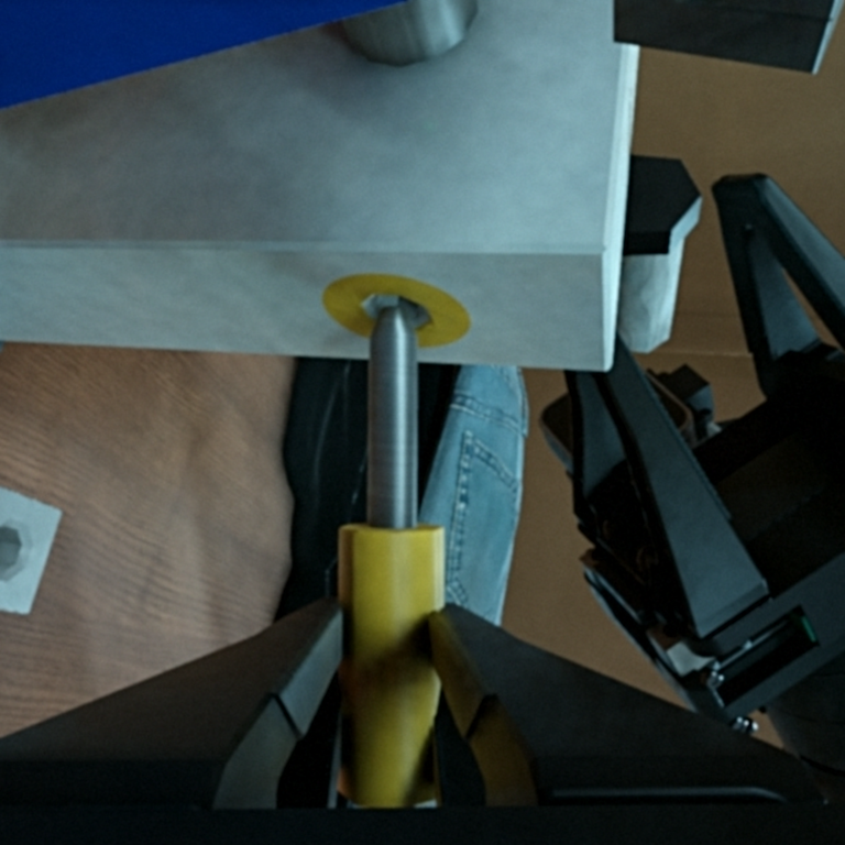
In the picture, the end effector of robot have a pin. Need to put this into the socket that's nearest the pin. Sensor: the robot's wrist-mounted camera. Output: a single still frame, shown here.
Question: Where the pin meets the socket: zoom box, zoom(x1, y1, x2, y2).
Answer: zoom(290, 150, 560, 420)
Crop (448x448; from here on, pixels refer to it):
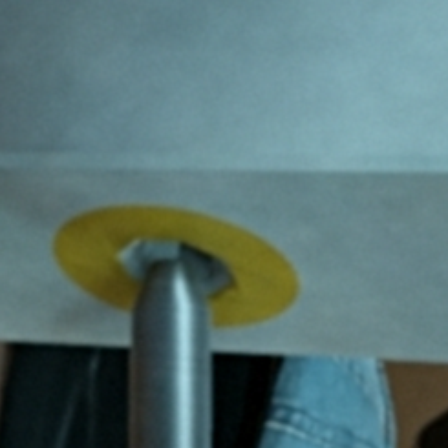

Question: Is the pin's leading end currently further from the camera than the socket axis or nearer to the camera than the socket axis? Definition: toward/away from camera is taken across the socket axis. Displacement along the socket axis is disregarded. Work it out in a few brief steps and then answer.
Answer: Leading end at (171,261), socket at (175,270)
Gap along the axis ≈ 1.3 mm
Pushed straight in, it lands at (173,249)
Its miss has a component of 20.2 px nearer to the camera
Scale that way ≈ 4.44 px/mm
Offset = 20.2 / 4.44 = 4.5 mm
Answer: Nearer

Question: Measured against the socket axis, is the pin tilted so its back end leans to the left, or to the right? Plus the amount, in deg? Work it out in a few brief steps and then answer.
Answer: Leading end at (171,261)
10 mm back along its center line: (170,360)
If it were straight, that would be at (153,351)
The difference has a component of 18.2 px to the right
At about 10.16 px/mm, that's 18.2 / 10.16 = 1.8 mm
Its back end leans asin(1.8 / 10) = 10° that way, so its leading end points to the left
Answer: Right, 10°

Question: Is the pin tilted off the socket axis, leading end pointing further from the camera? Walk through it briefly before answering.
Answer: If it were straight, the pin would be seen about 63° from end-on
It's seen about 79° from end-on
Its back end leans 79 - 63 = 16° further from the camera, so its leading end points nearer to the camera
Answer: No

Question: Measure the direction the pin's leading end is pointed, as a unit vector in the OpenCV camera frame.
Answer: [0.00, -1.00, 0.05]

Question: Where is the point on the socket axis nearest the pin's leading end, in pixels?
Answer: (173,282)
